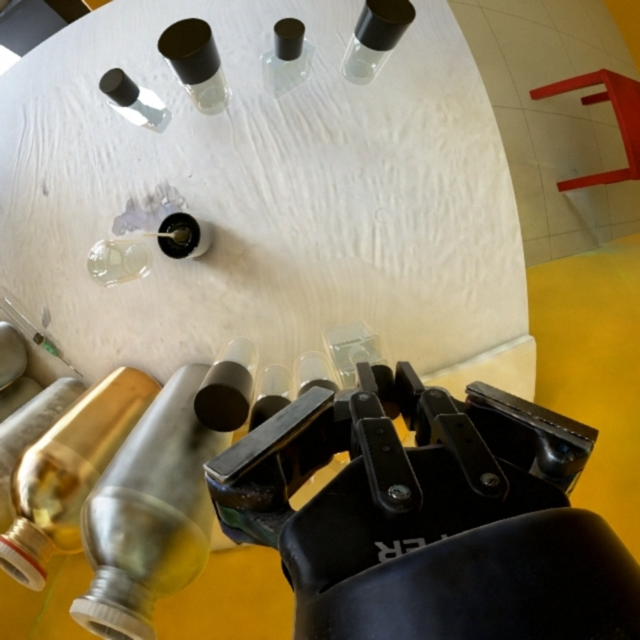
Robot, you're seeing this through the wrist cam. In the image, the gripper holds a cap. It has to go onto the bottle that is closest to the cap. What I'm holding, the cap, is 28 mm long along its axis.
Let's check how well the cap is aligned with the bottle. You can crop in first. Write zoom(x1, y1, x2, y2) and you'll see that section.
zoom(330, 320, 430, 420)
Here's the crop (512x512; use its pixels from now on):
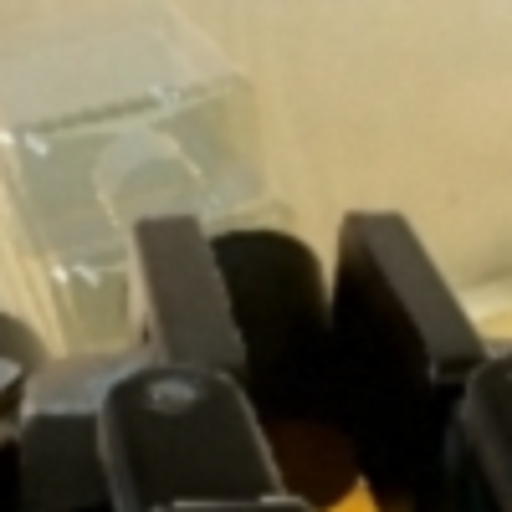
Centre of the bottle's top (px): (160, 204)
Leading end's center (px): (242, 289)
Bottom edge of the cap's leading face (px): (232, 345)
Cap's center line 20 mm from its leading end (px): (266, 423)
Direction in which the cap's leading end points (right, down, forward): [0.00, -0.58, 0.81]
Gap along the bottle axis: 23.3 mm
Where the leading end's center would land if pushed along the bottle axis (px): (191, 216)
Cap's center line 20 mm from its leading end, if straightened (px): (296, 365)
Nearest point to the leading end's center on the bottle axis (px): (208, 276)
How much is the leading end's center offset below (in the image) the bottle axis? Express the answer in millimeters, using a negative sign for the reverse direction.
+1.9
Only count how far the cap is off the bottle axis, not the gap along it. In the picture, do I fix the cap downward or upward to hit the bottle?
Fix it upward in the picture.
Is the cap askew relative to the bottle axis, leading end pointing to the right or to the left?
Right
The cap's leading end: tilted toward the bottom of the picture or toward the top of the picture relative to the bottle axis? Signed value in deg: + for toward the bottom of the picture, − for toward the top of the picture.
-21.7
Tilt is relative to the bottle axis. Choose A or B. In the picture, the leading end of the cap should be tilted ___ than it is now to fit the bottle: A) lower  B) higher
A
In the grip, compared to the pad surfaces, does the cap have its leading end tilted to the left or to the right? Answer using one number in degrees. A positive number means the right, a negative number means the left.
-0.4
